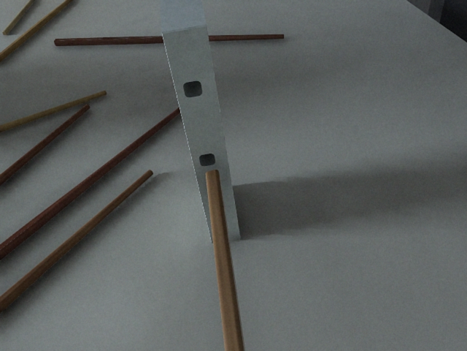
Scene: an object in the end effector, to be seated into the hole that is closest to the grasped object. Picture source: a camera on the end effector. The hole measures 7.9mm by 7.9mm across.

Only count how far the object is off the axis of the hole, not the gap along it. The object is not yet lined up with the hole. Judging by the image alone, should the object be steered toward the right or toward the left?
Toward the left
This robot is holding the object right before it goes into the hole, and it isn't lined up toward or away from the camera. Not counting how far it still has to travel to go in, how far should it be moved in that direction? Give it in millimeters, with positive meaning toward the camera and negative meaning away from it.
+3.5 mm
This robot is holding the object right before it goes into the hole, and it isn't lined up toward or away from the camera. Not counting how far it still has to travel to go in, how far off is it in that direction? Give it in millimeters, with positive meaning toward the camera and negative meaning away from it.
-3.5 mm
